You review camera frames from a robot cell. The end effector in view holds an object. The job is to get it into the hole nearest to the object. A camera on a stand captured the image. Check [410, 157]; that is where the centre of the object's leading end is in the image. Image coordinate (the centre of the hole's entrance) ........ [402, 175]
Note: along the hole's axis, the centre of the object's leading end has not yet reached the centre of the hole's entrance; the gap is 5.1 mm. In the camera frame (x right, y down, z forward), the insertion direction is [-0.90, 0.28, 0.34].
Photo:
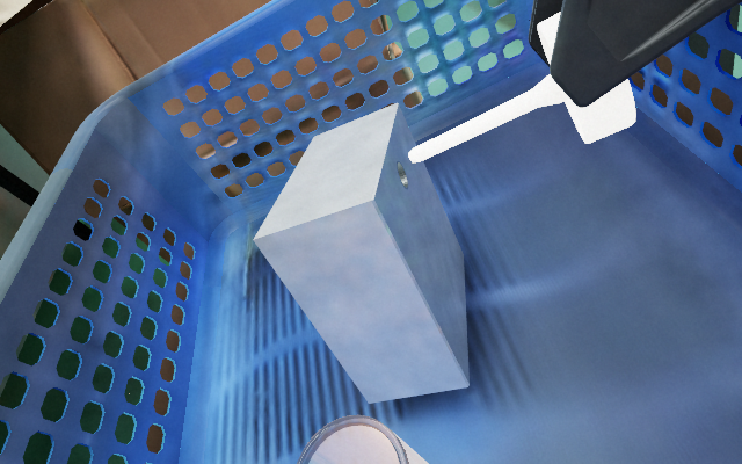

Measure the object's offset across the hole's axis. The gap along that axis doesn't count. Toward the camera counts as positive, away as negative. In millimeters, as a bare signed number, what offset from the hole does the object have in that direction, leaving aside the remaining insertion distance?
4
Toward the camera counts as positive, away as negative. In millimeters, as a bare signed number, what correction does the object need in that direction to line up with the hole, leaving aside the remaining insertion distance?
-4
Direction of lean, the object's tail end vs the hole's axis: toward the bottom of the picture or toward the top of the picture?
up
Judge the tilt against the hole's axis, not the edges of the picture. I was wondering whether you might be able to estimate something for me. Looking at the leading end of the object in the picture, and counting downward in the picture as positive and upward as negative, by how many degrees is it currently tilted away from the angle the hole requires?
+6°
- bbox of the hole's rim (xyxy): [397, 162, 407, 187]
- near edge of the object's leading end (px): [408, 158]
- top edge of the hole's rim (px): [398, 162]
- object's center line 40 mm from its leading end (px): [542, 94]
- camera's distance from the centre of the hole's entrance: 14.5 cm
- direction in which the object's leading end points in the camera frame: [-0.84, 0.36, 0.40]
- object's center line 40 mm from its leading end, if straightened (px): [547, 109]
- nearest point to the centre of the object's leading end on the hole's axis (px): [417, 169]
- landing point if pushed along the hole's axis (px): [395, 163]
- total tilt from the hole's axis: 6 degrees
